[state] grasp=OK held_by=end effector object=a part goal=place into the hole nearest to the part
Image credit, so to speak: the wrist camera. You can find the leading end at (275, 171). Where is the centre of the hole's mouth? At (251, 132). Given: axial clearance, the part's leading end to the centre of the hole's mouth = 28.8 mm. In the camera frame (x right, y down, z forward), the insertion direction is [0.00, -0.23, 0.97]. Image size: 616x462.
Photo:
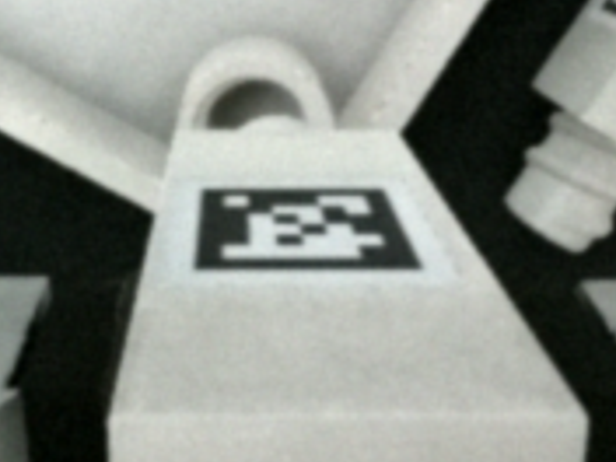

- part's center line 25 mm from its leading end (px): (284, 232)
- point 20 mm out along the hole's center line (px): (253, 165)
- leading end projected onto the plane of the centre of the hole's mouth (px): (269, 122)
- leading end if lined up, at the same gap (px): (254, 183)
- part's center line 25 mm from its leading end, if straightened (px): (283, 233)

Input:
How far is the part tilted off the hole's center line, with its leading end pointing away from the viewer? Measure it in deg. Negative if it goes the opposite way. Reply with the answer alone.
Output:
0

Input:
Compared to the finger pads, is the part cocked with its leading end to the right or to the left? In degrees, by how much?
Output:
1° left

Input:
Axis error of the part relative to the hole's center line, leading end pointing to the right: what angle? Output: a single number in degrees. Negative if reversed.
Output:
-1

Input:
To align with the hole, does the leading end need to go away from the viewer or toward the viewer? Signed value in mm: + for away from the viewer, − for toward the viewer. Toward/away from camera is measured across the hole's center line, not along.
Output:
1.8

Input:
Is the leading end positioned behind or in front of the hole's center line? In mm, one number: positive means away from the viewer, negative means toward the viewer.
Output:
-1.8

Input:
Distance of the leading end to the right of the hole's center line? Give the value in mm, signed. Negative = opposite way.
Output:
3.8

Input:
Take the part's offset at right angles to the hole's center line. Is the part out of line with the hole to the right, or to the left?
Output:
right
